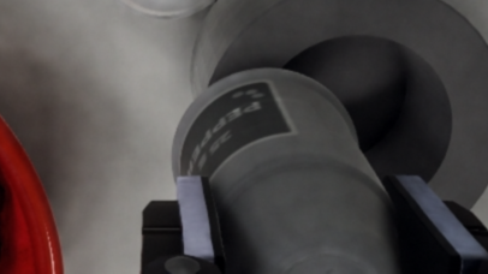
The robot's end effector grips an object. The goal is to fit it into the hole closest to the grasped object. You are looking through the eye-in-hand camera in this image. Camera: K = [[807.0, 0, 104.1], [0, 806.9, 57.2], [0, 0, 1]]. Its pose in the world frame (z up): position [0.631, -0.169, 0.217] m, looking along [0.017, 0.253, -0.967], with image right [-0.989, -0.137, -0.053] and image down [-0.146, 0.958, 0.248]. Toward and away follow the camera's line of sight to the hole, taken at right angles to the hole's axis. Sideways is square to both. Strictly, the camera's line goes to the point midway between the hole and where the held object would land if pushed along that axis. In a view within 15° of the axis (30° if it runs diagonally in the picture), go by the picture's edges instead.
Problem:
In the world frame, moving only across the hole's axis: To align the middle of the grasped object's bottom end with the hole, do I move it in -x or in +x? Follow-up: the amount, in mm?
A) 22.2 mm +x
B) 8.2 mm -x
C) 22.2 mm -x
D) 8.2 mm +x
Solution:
C
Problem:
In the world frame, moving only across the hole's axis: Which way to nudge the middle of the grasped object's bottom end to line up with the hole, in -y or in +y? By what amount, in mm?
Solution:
-y, 8.8 mm
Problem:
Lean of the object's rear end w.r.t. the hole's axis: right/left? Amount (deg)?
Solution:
Right, 1°
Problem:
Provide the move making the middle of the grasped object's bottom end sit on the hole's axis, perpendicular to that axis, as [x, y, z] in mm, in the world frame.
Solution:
[-22.2, -8.8, 0.0]
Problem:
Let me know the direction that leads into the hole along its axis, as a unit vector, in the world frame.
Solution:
[0.00, 0.00, -1.00]
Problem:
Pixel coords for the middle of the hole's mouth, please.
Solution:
[352, 129]
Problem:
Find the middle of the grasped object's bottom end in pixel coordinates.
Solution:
[263, 156]
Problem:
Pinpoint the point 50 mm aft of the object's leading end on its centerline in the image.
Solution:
[302, 246]
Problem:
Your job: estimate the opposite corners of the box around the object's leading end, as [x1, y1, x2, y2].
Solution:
[171, 67, 356, 240]
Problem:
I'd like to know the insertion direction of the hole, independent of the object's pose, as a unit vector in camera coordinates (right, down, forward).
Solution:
[0.05, -0.25, 0.97]
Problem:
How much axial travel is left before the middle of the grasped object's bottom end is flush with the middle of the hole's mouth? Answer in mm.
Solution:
5.2 mm
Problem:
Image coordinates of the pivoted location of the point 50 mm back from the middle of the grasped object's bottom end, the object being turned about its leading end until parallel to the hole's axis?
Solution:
[298, 250]
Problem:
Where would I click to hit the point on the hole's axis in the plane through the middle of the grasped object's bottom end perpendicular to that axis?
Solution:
[357, 136]
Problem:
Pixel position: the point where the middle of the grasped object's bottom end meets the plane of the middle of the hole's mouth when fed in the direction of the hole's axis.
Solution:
[260, 148]
